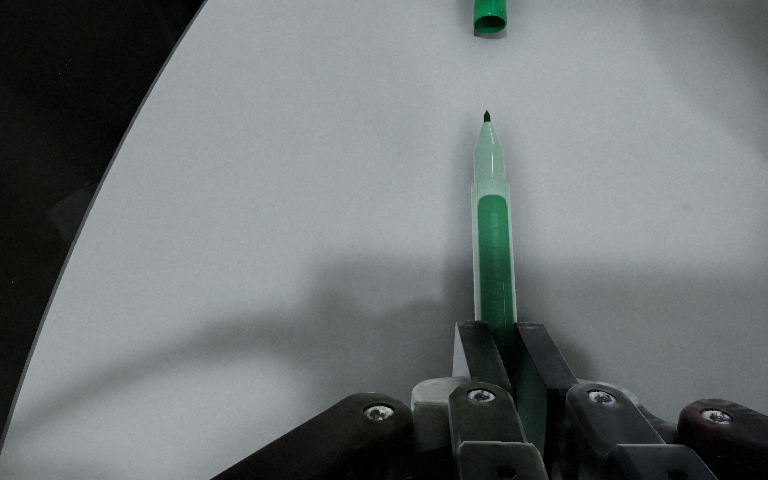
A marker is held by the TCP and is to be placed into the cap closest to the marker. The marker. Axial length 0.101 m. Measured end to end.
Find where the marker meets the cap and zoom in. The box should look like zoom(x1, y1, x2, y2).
zoom(350, 0, 590, 240)
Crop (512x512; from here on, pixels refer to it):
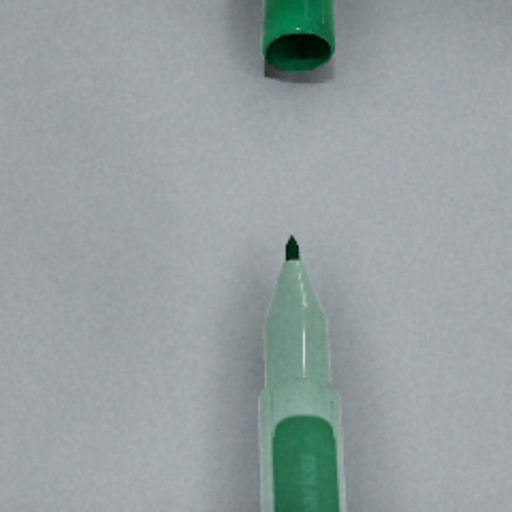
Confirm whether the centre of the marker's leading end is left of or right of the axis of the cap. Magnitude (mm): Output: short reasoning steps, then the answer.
Leading end at [291, 233], cap at [298, 52]
Gap along the axis ≈ 29.7 mm
Pushed straight in, it lands at [291, 41]
Its miss has a component of 6.7 px left
Scale that way ≈ 7.2 px/mm
Offset = 6.7 / 7.2 = 0.9 mm
Answer: left, 0.9 mm
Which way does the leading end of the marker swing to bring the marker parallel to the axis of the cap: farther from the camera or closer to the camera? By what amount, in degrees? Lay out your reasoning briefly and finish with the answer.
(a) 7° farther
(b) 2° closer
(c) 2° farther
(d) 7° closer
Leading end at [291, 233]
30 mm back along its center line: [300, 433]
If it were straight, that would be at [291, 445]
The difference has a component of 9.7 px closer to the camera
At about 2.64 px/mm, that's 9.7 / 2.64 = 3.7 mm
Its rear end leans asin(3.7 / 30) = 7° that way, so its leading end points farther from the camera
Answer: d
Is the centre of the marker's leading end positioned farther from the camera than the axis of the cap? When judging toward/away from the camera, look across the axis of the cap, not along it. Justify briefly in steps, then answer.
Leading end at [291, 233], cap at [298, 52]
Gap along the axis ≈ 29.7 mm
Pushed straight in, it lands at [291, 41]
Its miss has a component of 10.6 px closer to the camera
Scale that way ≈ 4.16 px/mm
Offset = 10.6 / 4.16 = 2.5 mm
Answer: no
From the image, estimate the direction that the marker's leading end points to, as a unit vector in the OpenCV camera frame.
[0.02, -0.91, 0.41]
